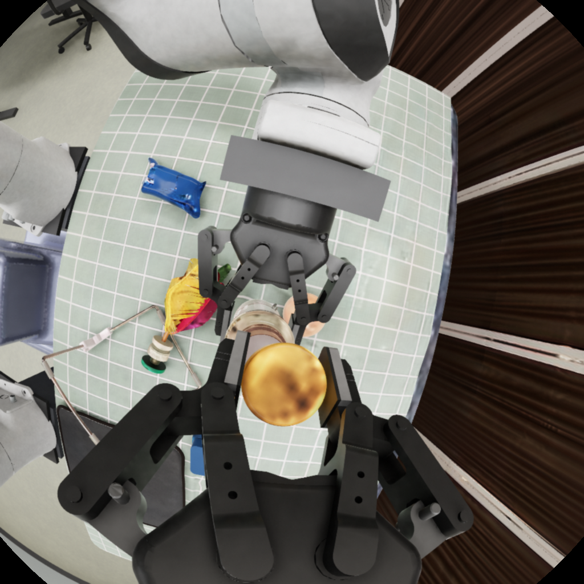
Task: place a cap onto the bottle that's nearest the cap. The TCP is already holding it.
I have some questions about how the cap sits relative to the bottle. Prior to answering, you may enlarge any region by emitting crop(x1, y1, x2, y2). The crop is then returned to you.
crop(190, 300, 340, 450)
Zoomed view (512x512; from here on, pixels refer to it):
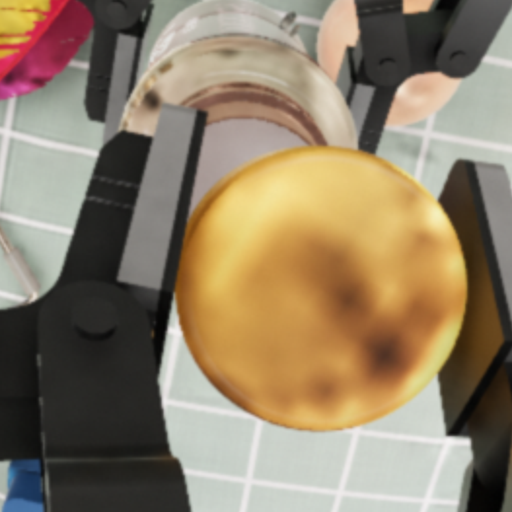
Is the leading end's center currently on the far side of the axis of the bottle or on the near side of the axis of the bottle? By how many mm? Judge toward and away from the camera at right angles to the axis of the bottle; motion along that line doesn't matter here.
far side, 2.2 mm
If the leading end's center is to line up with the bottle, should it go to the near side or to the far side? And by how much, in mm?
near side, 2.2 mm
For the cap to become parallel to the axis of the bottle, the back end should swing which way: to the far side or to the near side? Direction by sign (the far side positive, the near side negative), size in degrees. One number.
14.3
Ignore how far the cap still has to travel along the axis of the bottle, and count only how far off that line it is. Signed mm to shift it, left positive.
8.6 mm
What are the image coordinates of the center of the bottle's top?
x=243, y=207
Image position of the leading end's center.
x=309, y=278
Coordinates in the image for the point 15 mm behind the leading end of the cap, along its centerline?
x=324, y=291
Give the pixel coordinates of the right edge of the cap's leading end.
x=437, y=253
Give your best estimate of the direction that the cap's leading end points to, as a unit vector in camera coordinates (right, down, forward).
[-0.17, 0.22, 0.96]
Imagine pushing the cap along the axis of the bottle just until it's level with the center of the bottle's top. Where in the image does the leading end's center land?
x=291, y=211
